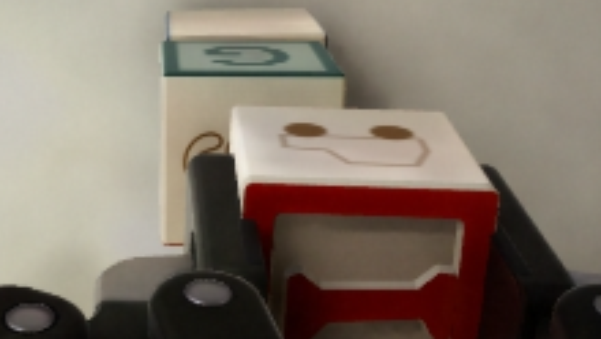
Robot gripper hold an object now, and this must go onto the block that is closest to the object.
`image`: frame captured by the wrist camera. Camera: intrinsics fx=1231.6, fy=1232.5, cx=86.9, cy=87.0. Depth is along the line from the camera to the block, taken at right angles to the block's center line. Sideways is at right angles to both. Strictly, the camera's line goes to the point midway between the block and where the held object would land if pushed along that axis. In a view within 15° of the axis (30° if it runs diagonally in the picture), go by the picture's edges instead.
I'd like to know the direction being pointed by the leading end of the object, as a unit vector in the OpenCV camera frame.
[0.06, -0.30, 0.95]

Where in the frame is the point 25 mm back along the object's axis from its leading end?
(355, 282)

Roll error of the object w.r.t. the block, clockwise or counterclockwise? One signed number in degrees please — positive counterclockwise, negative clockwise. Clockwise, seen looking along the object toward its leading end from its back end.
-1.3

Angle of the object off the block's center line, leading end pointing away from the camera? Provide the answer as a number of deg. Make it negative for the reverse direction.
-3.9

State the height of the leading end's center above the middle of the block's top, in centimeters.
2.50 cm

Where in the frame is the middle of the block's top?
(252, 162)

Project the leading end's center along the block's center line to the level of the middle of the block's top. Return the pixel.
(308, 156)

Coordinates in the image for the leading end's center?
(330, 204)

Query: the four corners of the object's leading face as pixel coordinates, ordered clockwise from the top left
(231, 103), (445, 109), (425, 301), (222, 294)

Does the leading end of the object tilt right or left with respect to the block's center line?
right

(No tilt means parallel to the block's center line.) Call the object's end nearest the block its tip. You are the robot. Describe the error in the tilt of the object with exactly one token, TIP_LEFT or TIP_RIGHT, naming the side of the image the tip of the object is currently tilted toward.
TIP_RIGHT

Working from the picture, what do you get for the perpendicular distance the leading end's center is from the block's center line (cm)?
0.93 cm
